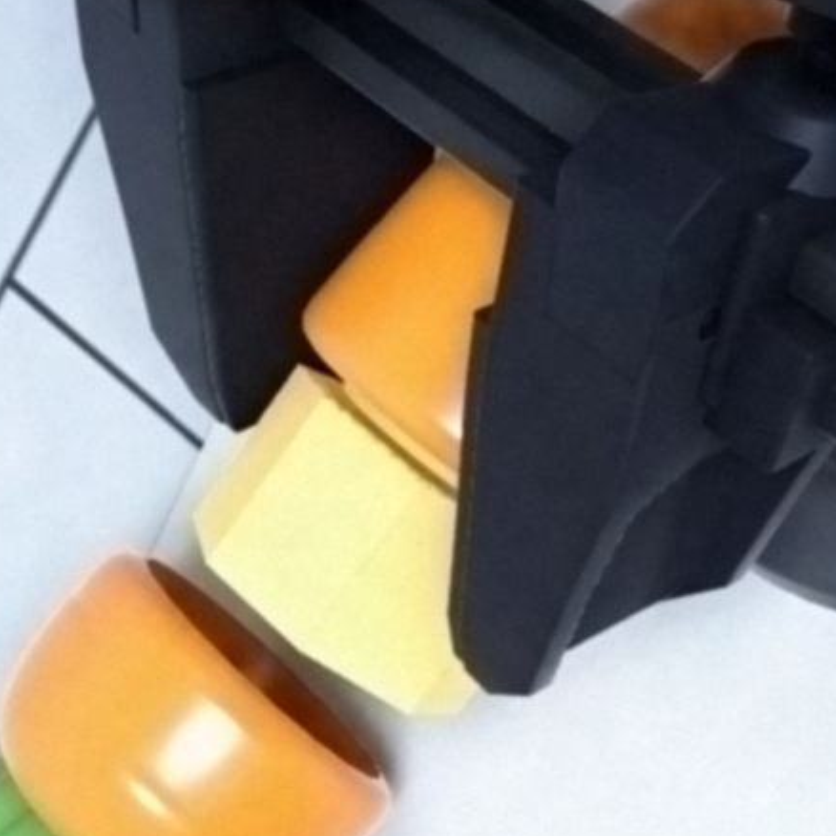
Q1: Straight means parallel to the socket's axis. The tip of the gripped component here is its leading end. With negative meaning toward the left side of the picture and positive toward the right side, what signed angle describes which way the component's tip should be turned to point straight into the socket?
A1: -7°
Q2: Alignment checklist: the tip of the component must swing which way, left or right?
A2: left
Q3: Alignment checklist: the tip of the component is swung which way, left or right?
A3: right
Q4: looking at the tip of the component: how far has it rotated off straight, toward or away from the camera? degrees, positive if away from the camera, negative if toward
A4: +10°
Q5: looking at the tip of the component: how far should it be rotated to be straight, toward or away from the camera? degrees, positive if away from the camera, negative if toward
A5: -10°
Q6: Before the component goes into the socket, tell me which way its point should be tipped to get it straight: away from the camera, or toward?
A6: Toward
